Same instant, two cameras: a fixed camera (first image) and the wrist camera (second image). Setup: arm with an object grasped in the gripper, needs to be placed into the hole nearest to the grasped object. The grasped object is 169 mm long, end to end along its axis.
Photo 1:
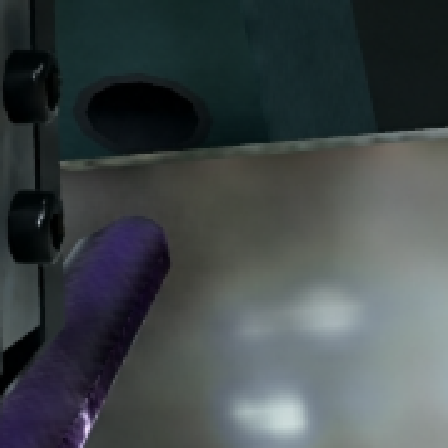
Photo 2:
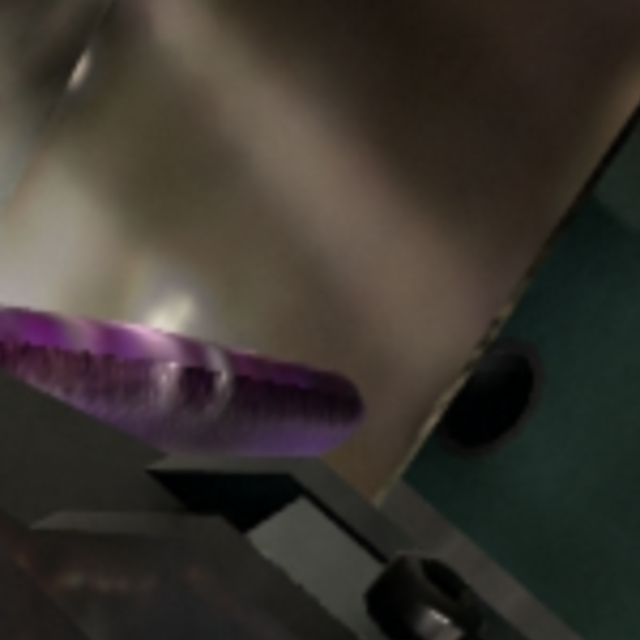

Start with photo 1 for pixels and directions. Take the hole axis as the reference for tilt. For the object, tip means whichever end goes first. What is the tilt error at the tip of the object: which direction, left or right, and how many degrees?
Right, 5°
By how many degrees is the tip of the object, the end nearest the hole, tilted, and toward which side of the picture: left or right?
5° to the right
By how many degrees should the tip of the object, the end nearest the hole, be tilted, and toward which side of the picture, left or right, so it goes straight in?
5° to the left
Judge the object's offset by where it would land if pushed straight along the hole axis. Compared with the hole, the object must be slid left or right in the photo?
Left
